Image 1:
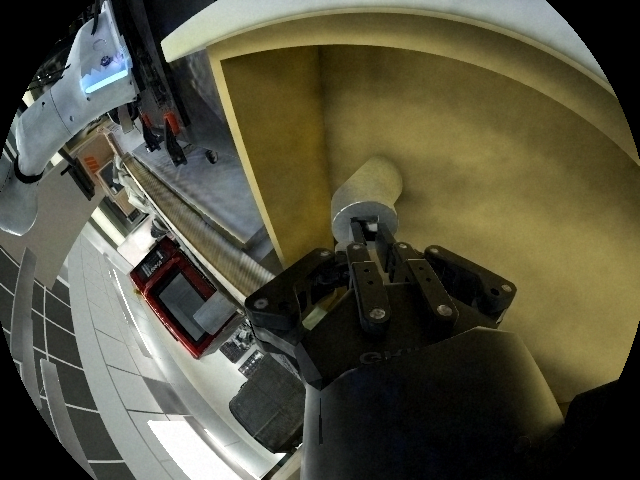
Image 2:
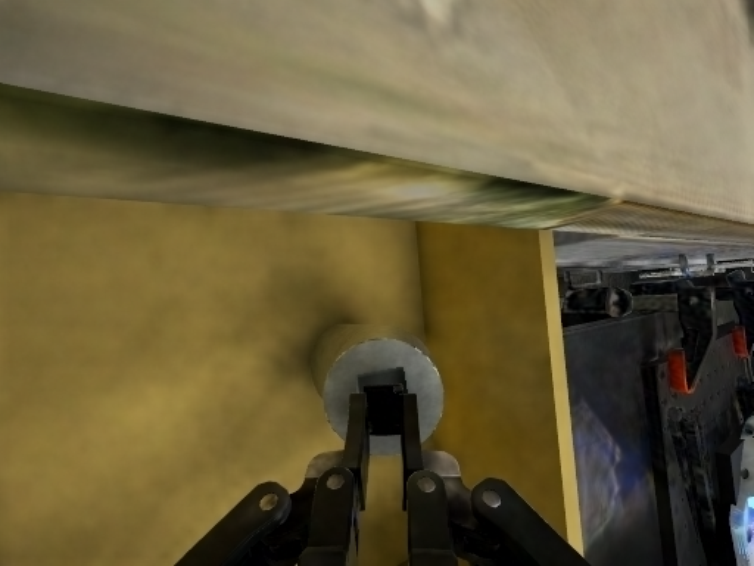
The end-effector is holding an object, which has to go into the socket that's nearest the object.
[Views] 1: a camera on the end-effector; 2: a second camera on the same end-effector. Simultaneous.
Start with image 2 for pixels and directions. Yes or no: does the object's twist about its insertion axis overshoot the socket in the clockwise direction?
Yes

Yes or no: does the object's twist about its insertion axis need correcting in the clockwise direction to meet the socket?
No

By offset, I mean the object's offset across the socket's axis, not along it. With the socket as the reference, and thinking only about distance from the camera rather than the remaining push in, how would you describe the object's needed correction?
Closer to the camera

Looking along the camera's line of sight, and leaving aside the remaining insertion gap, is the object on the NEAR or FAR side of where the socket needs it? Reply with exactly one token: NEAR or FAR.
FAR

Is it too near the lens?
No
